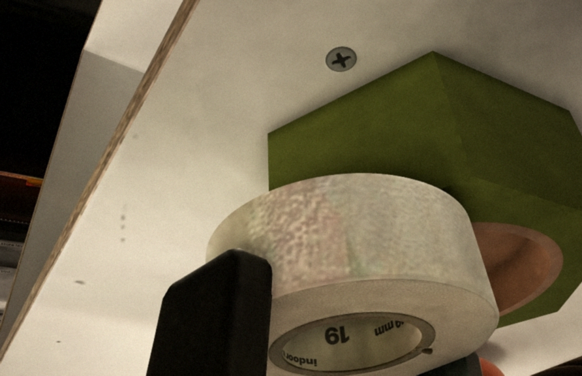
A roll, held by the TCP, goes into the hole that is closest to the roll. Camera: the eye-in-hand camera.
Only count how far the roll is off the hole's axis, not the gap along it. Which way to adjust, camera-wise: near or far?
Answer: Far.
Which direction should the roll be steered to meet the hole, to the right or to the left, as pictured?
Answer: It should be steered to the right.
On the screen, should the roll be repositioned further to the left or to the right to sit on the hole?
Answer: It should be repositioned further to the right.
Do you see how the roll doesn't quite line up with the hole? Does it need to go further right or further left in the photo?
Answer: It needs to go further right.
